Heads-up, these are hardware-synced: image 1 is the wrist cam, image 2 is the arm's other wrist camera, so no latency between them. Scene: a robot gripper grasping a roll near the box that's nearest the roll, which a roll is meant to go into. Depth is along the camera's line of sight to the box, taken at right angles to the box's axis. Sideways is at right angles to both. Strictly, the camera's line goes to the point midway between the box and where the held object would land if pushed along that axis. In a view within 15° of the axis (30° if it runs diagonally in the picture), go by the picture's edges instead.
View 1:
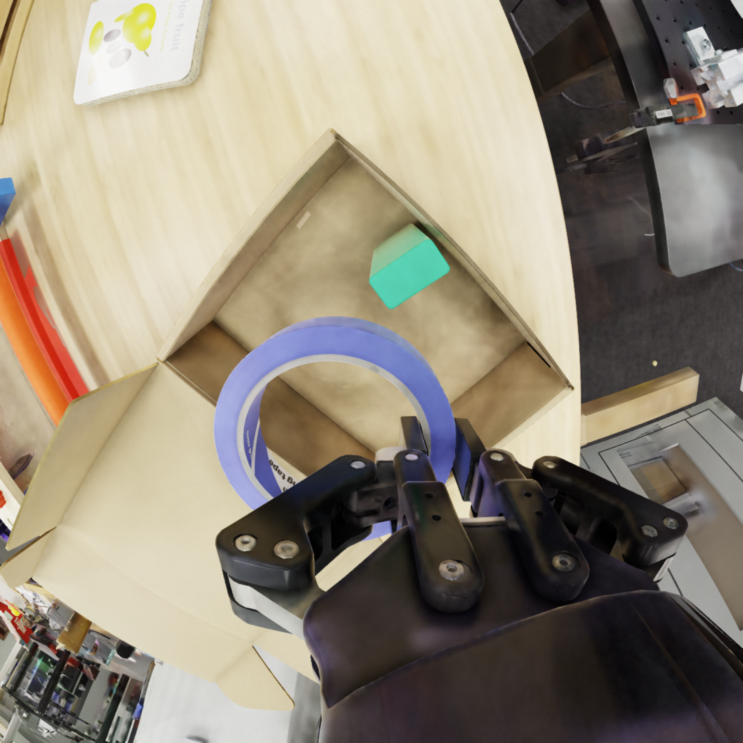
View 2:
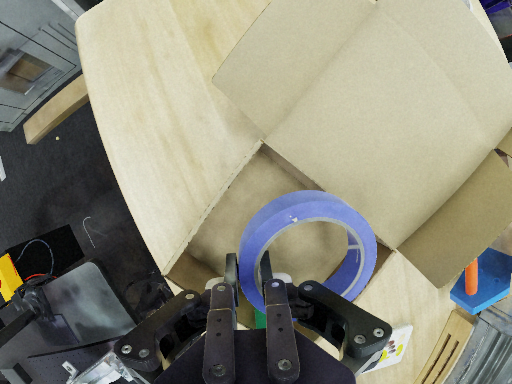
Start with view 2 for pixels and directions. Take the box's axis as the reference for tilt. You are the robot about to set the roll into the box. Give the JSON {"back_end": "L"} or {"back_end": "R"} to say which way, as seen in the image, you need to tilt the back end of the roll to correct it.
{"back_end": "R"}

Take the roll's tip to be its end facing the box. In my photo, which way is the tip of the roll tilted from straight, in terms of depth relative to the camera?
Toward the camera

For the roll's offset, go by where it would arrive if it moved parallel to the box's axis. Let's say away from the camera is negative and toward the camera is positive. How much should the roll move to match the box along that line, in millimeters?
-13.5 mm

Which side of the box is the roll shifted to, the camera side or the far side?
The camera side, 13.5 mm.

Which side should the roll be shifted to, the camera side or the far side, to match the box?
The far side, 13.5 mm.

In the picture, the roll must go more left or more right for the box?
More left

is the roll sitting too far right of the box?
yes
